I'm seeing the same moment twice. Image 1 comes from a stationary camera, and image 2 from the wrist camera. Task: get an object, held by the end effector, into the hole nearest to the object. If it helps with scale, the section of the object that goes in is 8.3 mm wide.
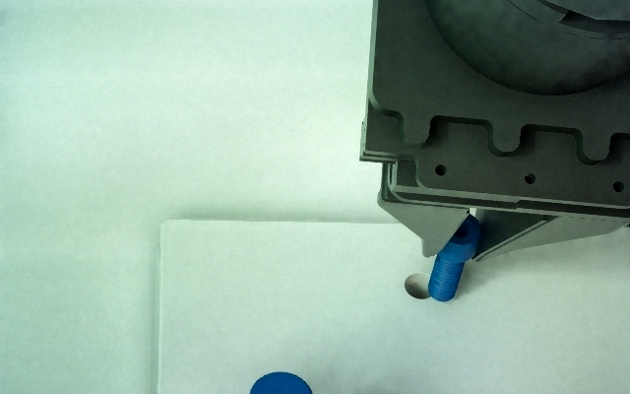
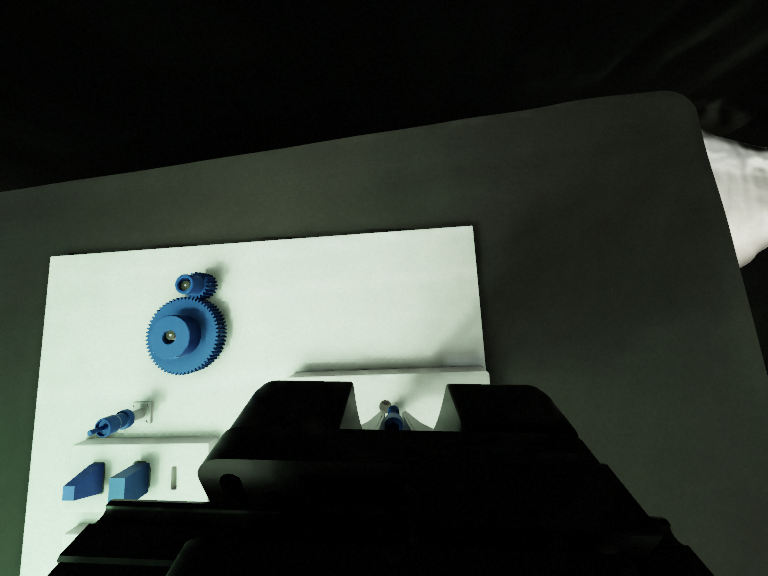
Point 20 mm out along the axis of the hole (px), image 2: (383, 419)
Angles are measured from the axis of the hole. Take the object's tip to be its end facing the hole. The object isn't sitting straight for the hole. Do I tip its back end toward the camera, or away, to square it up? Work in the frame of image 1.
Toward
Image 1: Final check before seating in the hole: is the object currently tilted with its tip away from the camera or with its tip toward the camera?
It is tilted with its tip 3.9° toward the camera.
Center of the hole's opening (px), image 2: (385, 406)
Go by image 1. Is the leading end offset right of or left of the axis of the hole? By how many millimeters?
6.1 mm right
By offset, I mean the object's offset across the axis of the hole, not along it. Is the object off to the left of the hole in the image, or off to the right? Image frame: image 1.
It's off to the right.
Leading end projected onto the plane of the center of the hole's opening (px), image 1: (440, 293)
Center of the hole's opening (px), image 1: (420, 285)
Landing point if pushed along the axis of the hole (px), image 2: (393, 410)
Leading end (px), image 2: (393, 411)
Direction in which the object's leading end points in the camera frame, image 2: [0.05, 0.16, 0.99]
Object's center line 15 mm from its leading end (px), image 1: (450, 257)
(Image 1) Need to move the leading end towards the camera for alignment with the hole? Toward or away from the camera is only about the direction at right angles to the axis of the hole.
No
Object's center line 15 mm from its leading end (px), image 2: (393, 419)
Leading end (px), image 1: (441, 290)
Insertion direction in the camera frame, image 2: [0.07, 0.10, 0.99]
